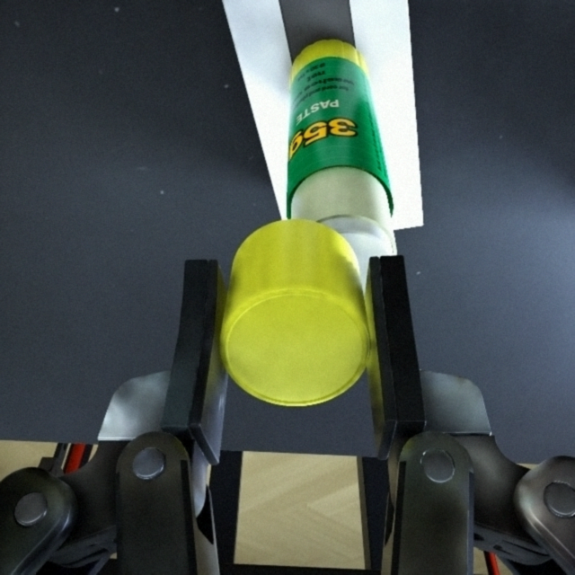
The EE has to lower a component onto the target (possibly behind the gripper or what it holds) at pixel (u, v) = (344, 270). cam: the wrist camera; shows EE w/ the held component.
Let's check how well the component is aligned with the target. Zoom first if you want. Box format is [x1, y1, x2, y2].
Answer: [100, 170, 440, 510]
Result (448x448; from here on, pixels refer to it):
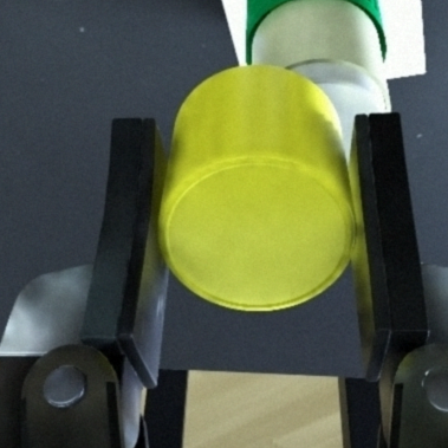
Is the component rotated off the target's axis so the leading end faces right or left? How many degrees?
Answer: Left, 1 degree
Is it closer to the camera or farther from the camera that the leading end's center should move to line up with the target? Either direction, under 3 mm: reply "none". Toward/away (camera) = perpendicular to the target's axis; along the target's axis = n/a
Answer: Farther
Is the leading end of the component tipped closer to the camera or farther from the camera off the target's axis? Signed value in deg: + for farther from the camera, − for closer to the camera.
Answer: +12
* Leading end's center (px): (257, 140)
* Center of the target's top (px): (321, 132)
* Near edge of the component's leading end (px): (252, 64)
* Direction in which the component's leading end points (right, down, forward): [0.01, -0.53, 0.85]
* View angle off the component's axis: 31 degrees
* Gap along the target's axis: 6 mm
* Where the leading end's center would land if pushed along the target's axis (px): (257, 119)
